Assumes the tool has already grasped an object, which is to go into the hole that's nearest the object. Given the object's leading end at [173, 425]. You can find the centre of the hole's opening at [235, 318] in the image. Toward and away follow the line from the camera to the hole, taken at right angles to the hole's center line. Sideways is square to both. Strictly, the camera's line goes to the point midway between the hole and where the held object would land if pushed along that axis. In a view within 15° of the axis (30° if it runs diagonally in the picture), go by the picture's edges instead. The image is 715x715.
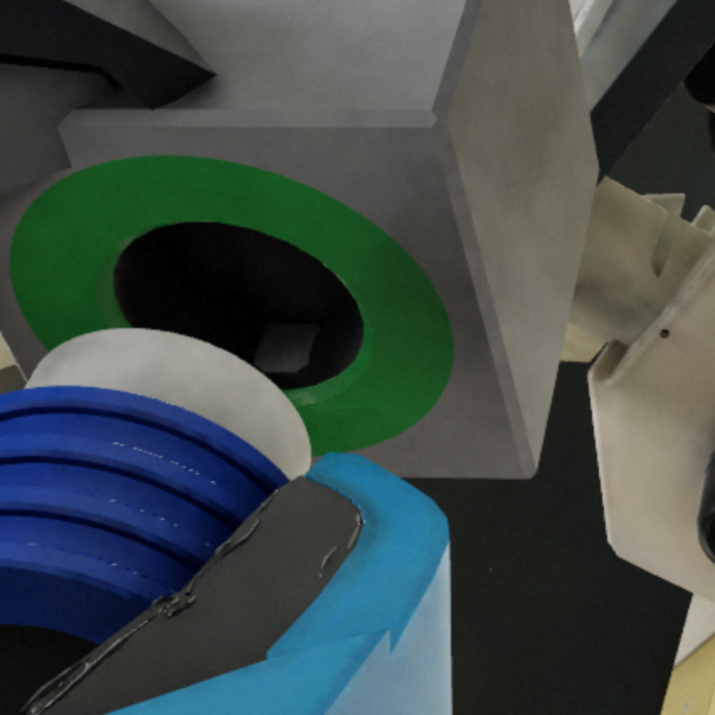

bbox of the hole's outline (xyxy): [100, 224, 365, 402]
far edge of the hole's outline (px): [206, 392]
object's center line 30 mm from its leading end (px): [81, 629]
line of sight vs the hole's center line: 50°
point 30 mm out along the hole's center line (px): [169, 495]
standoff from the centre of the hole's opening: 31 mm
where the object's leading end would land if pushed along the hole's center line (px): [243, 242]
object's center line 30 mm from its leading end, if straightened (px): [89, 645]
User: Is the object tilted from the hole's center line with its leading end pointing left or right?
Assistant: right
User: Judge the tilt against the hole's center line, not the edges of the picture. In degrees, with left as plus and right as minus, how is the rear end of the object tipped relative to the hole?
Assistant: +3°
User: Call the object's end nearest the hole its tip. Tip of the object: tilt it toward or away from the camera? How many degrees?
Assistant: Toward, 5°
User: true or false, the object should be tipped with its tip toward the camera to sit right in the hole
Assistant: true
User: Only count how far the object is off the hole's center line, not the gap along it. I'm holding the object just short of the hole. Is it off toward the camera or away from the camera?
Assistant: It's off toward the camera.
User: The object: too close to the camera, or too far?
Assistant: Too close
